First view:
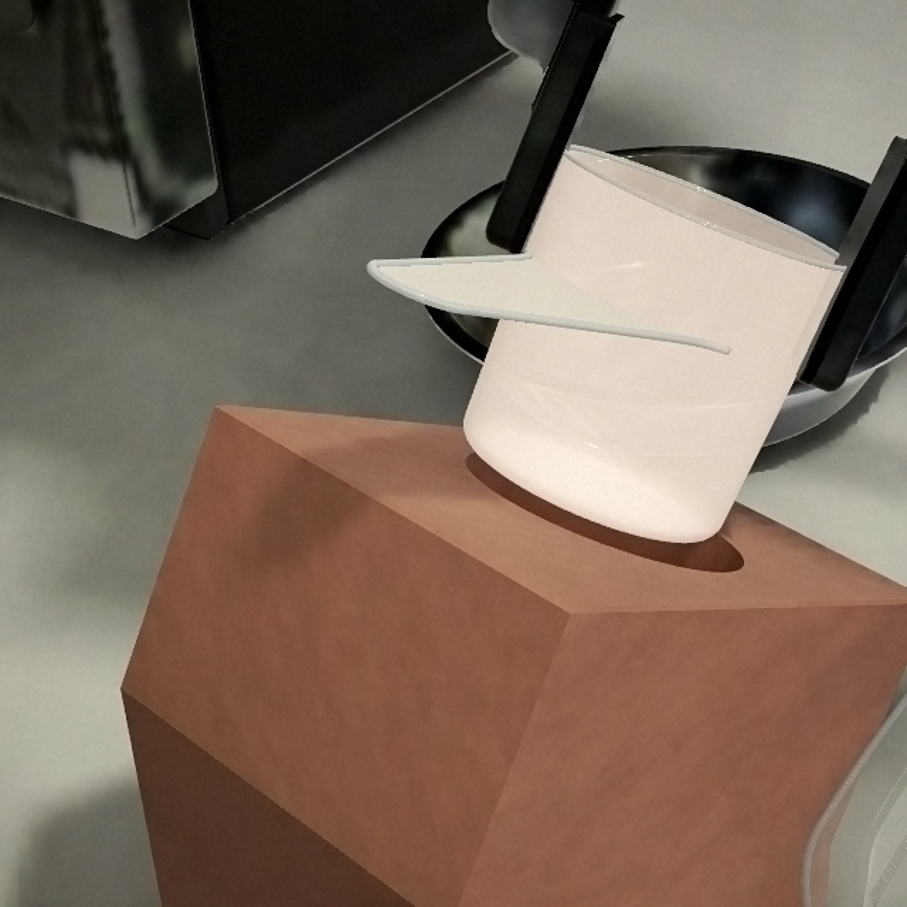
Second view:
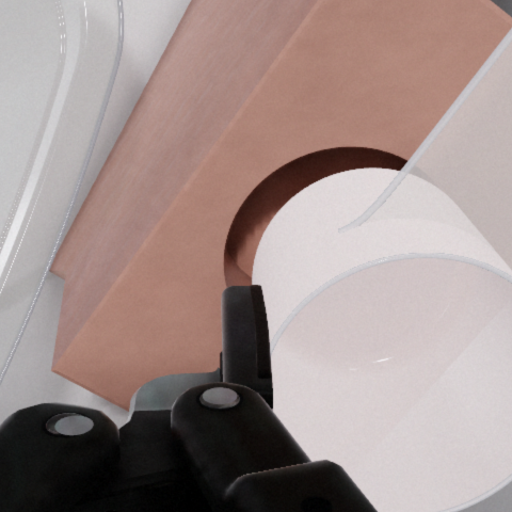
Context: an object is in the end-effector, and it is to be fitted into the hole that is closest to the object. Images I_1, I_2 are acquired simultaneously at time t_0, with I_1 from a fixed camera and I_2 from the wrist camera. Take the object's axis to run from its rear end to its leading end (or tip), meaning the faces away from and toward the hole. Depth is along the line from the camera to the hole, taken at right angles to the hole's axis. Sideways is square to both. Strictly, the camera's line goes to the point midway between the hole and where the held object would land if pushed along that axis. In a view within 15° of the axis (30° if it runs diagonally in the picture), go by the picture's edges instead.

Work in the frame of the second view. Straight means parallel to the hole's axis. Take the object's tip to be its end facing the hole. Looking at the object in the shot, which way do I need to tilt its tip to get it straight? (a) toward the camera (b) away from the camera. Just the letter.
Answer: a
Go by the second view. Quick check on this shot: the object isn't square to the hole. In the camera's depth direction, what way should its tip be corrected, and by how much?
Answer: Toward the camera, 3°
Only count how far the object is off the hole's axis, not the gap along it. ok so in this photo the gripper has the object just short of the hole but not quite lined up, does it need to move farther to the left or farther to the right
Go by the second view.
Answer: farther to the left
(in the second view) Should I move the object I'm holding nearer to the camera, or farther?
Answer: I should move it nearer.
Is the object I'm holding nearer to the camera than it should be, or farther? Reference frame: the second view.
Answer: It's farther than it should be.
